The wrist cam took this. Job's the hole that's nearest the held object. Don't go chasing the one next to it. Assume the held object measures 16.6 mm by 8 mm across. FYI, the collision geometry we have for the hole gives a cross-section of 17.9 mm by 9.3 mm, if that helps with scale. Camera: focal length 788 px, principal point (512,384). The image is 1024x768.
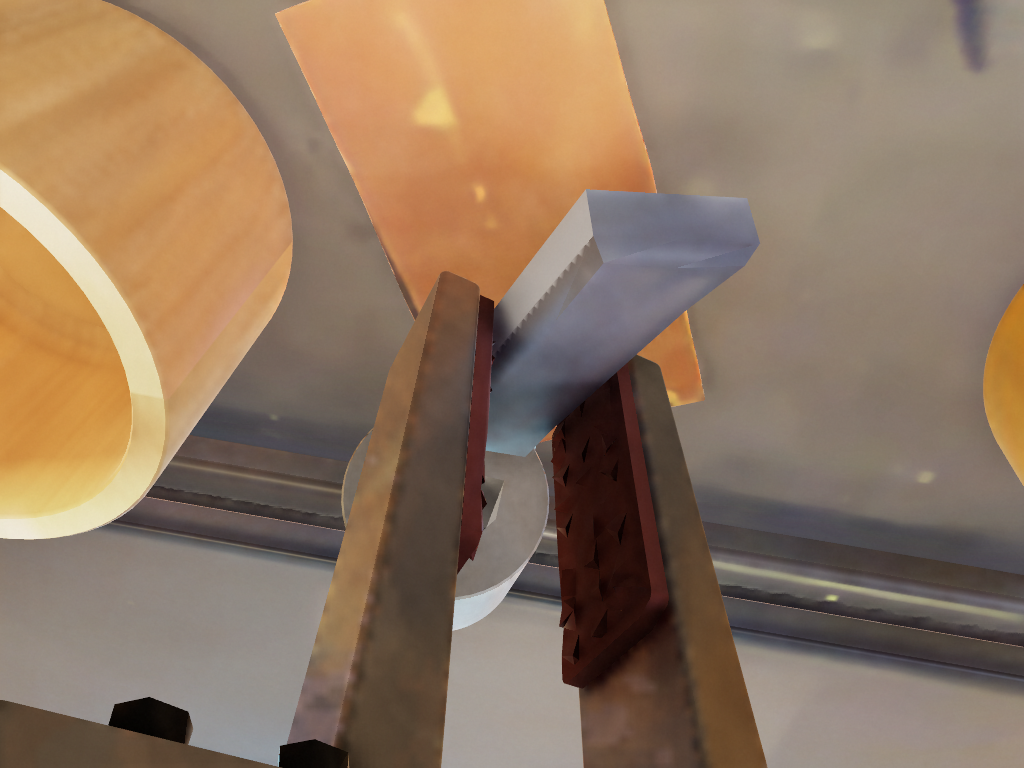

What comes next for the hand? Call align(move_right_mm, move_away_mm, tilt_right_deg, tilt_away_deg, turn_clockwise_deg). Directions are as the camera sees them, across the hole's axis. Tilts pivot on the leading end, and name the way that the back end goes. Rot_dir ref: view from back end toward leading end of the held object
align(-2.6, -4.0, -17, -8, 15)
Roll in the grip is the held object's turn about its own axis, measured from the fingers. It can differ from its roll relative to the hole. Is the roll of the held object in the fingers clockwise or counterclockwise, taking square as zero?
counterclockwise
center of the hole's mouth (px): (447,493)
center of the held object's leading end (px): (477,431)
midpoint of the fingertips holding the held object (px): (524,370)
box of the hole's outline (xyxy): [388, 456, 504, 532]
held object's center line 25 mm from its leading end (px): (557,347)
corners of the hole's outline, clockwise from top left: (403,456), (504,480), (492,532), (388,507)
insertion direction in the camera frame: [-0.13, 0.42, 0.90]
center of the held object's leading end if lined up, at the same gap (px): (454,452)
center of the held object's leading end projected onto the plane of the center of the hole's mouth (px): (466,474)
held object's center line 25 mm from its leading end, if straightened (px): (495,354)
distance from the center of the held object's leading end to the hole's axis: 4.8 mm
